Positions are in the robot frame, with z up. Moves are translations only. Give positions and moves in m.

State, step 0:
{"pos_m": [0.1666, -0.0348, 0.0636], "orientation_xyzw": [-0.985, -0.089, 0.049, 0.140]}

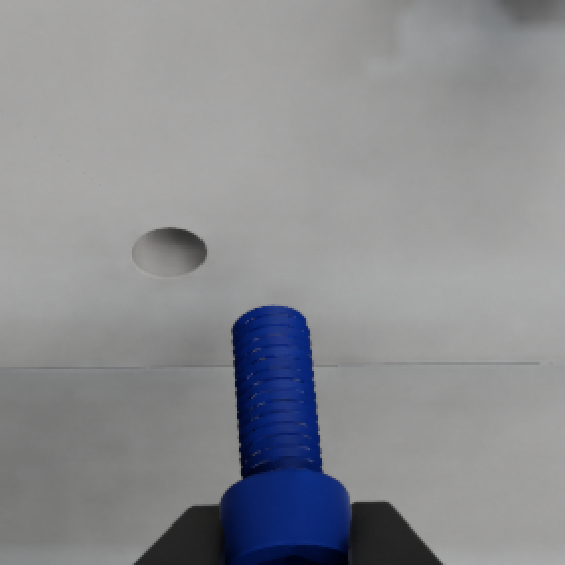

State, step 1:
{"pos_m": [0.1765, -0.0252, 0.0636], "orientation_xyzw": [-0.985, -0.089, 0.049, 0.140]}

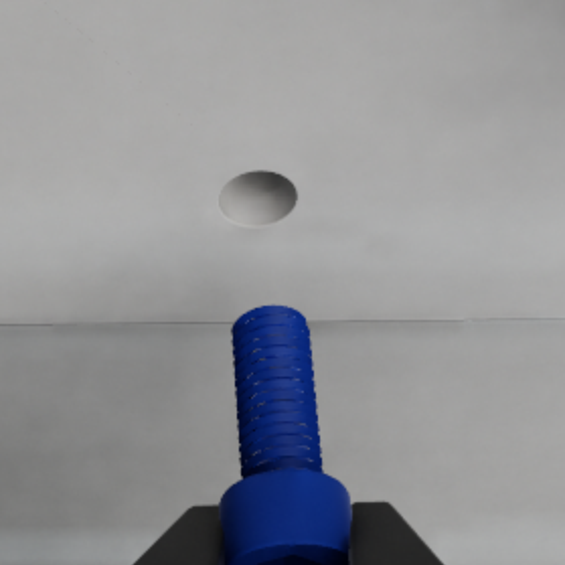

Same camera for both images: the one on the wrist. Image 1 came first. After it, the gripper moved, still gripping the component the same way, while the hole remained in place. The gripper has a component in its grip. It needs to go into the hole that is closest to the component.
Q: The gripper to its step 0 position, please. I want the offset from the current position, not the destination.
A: [-0.0099, -0.0096, 0.0000]
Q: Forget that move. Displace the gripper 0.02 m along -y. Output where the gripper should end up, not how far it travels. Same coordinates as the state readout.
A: [0.1765, -0.0452, 0.0636]
